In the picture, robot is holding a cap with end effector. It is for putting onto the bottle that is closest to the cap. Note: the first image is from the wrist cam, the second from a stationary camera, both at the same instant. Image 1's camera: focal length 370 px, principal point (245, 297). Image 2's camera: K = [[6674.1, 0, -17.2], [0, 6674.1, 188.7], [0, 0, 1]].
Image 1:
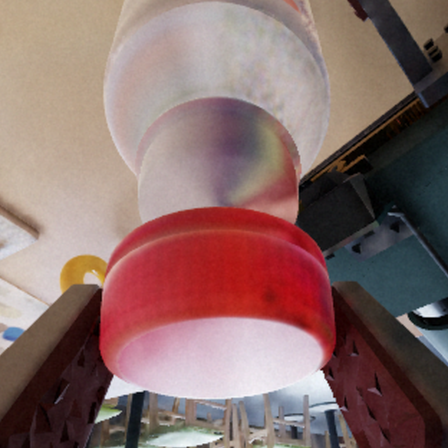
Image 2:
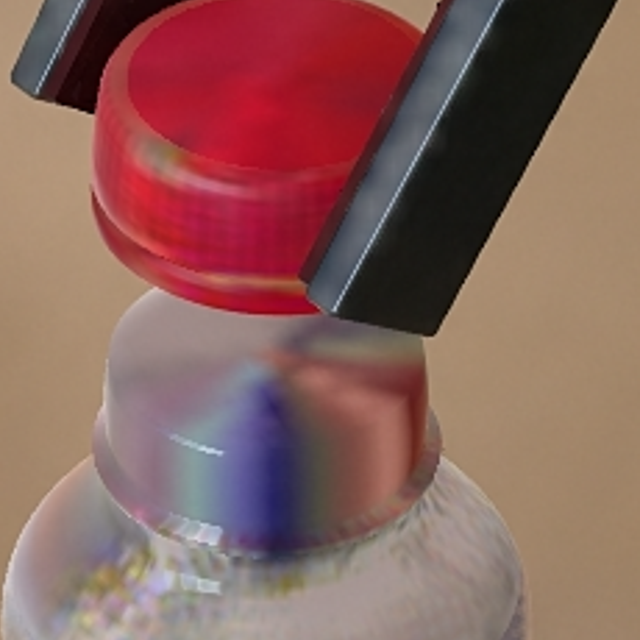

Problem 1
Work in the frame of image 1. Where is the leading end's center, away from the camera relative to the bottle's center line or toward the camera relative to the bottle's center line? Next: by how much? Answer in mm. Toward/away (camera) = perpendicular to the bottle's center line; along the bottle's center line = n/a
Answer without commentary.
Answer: Toward, 1.5 mm
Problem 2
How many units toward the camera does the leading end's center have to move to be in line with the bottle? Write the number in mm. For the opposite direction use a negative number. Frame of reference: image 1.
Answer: -1.5
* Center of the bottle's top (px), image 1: (219, 216)
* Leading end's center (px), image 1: (218, 283)
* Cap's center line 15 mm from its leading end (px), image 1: (220, 354)
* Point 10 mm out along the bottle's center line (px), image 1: (219, 250)
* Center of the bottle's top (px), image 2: (266, 352)
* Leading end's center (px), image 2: (276, 205)
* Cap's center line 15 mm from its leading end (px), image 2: (278, 95)
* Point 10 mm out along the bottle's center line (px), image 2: (266, 280)
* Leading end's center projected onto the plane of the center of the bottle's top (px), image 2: (276, 346)
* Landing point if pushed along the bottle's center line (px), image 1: (218, 211)
